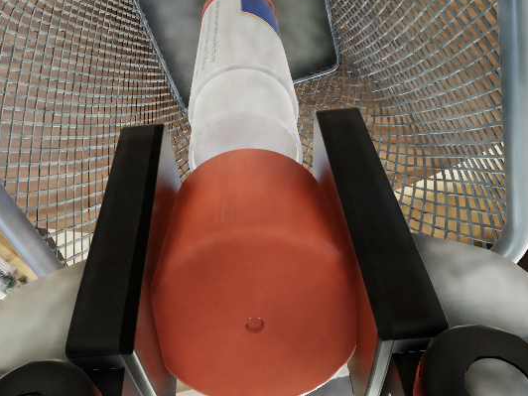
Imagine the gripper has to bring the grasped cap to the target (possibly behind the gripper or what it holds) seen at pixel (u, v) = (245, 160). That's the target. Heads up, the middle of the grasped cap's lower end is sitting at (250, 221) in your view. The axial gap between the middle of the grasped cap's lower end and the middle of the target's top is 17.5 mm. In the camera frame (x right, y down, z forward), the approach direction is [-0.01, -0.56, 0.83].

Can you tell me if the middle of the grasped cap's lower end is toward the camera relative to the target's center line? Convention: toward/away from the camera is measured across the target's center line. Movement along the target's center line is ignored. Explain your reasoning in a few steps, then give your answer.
Leading end at (250, 221), target at (245, 160)
Gap along the axis ≈ 17.5 mm
Pushed straight on, it lands at (247, 163)
Its miss has a component of 2.6 px away from the camera
Scale that way ≈ 4.08 px/mm
Offset = 2.6 / 4.08 = 0.6 mm
=> no

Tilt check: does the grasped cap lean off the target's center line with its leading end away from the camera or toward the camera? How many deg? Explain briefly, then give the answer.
Leading end at (250, 221)
20 mm back along its center line: (253, 294)
If it were straight, that would be at (255, 321)
The difference has a component of 23.0 px toward the camera
At about 4.88 px/mm, that's 23.0 / 4.88 = 4.7 mm
Its rear end leans asin(4.7 / 20) = 14° that way, so its leading end points away from the camera
=> away, 14 degrees

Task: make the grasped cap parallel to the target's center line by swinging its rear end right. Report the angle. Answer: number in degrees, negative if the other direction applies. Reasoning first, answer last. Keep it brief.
Leading end at (250, 221)
20 mm back along its center line: (253, 294)
If it were straight, that would be at (255, 321)
The difference has a component of 0.9 px left
At about 7.55 px/mm, that's 0.9 / 7.55 = 0.1 mm
Its rear end leans asin(0.1 / 20) = 0° that way
=> 0

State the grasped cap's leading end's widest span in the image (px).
156 px

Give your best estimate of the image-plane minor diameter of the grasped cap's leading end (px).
139 px

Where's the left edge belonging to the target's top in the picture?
(187, 163)

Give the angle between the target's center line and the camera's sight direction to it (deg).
34 degrees
